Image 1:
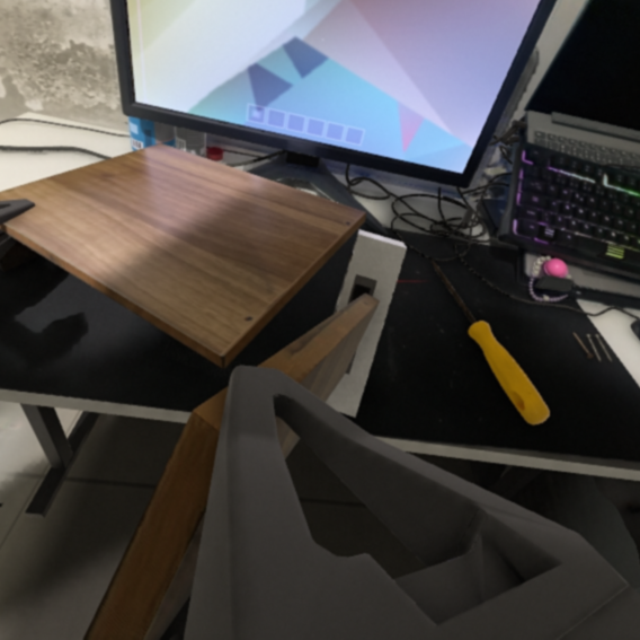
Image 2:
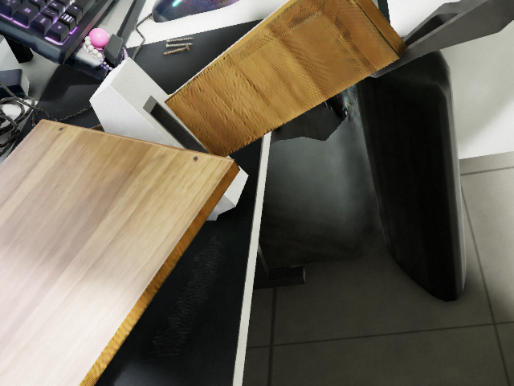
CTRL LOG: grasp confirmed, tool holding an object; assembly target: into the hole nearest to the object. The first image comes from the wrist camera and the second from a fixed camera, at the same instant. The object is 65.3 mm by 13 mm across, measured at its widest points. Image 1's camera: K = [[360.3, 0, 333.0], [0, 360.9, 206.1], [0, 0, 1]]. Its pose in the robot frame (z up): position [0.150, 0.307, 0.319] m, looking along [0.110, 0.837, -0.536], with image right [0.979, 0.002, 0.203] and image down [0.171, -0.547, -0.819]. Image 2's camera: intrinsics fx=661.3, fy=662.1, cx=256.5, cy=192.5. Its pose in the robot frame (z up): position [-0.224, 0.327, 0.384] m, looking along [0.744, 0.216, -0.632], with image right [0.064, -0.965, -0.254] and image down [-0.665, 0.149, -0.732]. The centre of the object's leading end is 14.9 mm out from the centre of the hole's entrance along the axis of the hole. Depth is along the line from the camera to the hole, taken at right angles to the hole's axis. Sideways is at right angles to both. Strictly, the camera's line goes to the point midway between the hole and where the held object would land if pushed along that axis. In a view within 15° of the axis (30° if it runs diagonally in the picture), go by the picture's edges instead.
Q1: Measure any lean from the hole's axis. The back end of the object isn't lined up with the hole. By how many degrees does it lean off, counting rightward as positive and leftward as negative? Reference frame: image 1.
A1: -10.9°

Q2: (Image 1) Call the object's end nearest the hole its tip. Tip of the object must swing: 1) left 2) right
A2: 1

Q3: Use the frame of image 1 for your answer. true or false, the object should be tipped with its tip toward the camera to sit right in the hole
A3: true

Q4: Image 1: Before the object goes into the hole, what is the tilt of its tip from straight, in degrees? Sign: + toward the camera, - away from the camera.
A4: -8.7°

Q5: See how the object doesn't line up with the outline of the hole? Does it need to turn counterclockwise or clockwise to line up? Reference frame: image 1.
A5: counterclockwise

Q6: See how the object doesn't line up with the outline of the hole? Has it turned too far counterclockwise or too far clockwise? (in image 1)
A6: clockwise

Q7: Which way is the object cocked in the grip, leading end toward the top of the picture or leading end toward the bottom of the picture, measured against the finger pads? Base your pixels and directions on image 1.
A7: down

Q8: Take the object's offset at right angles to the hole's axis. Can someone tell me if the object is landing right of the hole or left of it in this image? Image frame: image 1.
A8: It's landing right of it.

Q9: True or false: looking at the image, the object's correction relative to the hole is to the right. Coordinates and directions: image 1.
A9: False
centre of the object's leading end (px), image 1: (354, 334)
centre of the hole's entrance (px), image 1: (352, 324)
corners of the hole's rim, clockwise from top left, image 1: (355, 283), (372, 288), (349, 365), (333, 360)
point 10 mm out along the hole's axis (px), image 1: (352, 329)
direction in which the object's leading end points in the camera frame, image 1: [0.27, 0.10, 0.96]
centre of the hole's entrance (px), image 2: (182, 135)
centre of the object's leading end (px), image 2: (195, 127)
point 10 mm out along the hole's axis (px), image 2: (189, 130)
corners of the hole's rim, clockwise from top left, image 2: (156, 102), (212, 156), (206, 167), (150, 113)
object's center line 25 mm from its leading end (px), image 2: (210, 117)
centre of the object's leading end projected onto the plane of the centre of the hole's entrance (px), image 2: (183, 134)
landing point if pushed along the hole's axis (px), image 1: (354, 326)

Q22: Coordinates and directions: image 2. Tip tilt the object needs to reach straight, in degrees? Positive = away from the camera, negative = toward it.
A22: -13.8°

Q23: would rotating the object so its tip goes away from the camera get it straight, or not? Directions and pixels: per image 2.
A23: no
